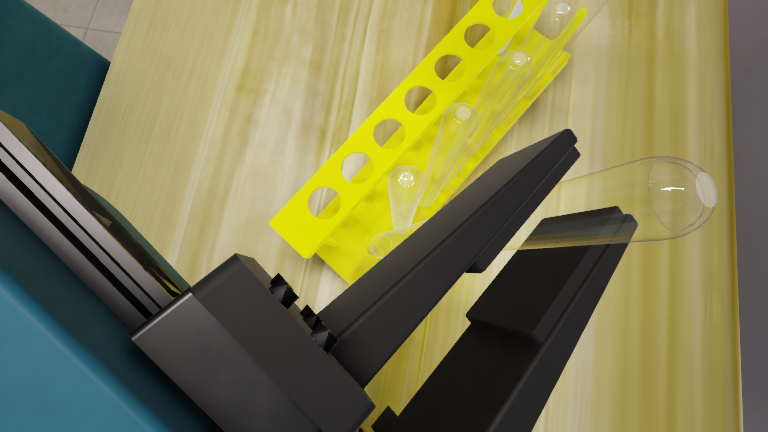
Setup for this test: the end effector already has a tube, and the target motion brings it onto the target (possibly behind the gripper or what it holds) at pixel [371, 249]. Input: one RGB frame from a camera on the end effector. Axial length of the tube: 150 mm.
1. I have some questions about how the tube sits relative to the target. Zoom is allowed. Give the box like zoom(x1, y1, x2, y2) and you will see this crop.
zoom(330, 200, 430, 300)
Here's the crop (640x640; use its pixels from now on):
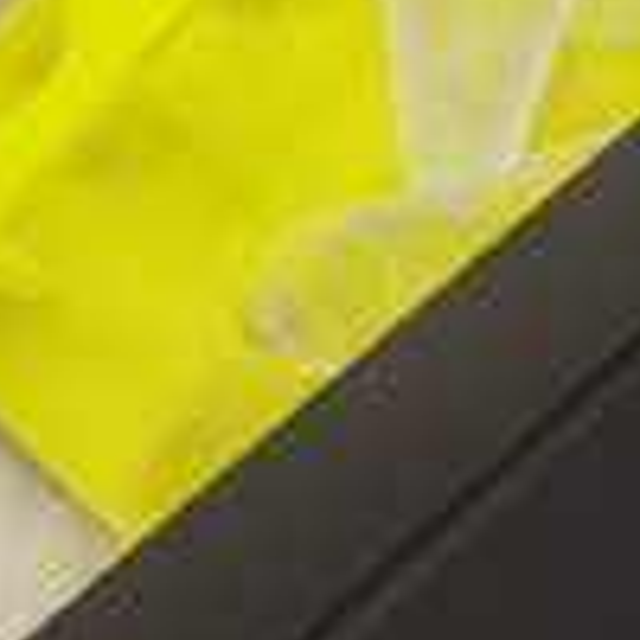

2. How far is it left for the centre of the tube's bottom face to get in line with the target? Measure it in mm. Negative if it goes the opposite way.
6.8

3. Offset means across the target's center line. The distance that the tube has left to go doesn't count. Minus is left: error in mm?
6.8 mm

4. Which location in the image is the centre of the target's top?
(264, 314)

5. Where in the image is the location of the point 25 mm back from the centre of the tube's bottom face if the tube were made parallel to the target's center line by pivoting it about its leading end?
(316, 274)

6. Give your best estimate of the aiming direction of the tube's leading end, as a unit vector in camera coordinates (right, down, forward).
[-0.35, 0.15, 0.92]

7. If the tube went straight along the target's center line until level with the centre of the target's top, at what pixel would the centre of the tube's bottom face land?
(332, 297)

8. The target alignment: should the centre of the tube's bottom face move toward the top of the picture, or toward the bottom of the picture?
down

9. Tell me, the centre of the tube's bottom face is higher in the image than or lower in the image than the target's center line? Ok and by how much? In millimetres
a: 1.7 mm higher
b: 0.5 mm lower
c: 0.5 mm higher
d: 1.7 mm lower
a

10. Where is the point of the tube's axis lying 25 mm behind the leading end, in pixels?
(431, 277)

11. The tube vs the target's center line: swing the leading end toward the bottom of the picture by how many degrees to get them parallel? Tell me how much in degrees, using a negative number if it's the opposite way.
0.3

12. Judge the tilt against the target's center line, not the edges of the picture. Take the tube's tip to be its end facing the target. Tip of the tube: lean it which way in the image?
Right

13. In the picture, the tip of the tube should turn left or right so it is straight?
right

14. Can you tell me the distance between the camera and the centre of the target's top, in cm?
19.1 cm

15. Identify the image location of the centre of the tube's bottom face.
(330, 294)

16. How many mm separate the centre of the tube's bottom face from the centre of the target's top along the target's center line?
Hard to tell from nearly end-on: probably 0 to 9 mm. A look from the side would help.

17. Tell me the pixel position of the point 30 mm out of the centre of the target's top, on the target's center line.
(235, 294)
